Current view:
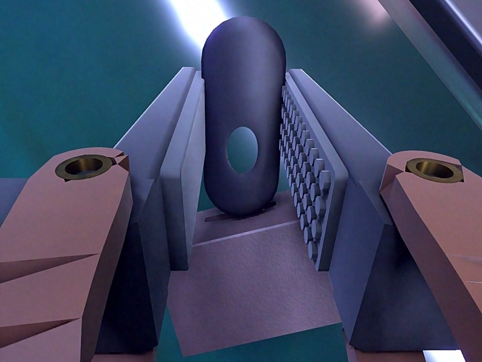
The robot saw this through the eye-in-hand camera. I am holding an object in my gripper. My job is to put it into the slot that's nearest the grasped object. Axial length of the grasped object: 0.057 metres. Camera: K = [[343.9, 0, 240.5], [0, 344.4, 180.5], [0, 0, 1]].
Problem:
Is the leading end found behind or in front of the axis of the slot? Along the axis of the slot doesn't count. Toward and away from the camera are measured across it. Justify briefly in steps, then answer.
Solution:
Leading end at (240,214), slot at (240,212)
Gap along the axis ≈ 1.1 mm
Pushed straight in, it lands at (241,217)
Its miss has a component of 4.6 px toward the viewer
Scale that way ≈ 0.87 px/mm
Offset = 4.6 / 0.87 = 5.3 mm
So: In front
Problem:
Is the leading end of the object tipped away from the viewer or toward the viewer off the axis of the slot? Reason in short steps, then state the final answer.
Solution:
If it were straight, the object would be seen about 74° from end-on
It's seen about 66° from end-on
Its tail end leans 74 - 66 = 8° toward the viewer, so its leading end points away from the viewer
So: Away
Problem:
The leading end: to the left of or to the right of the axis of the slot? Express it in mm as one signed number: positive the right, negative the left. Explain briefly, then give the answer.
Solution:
Leading end at (240,214), slot at (240,212)
Gap along the axis ≈ 1.1 mm
Pushed straight in, it lands at (241,217)
Its miss has a component of 0.1 px to the right
Scale that way ≈ 3.07 px/mm
Offset = 0.1 / 3.07 = 0.0 mm
So: 0.0
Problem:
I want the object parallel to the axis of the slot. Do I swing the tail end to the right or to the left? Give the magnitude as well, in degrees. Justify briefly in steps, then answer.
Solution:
Leading end at (240,214)
50 mm back along its center line: (243,45)
If it were straight, that would be at (199,53)
The difference has a component of 43.0 px to the right
At about 3.56 px/mm, that's 43.0 / 3.56 = 12.1 mm
Its tail end leans asin(12.1 / 50) = 14° that way, so its leading end points to the left
So: Left, 14 degrees
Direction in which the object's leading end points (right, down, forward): [-0.02, 0.95, 0.32]
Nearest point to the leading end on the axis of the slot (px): (239,209)
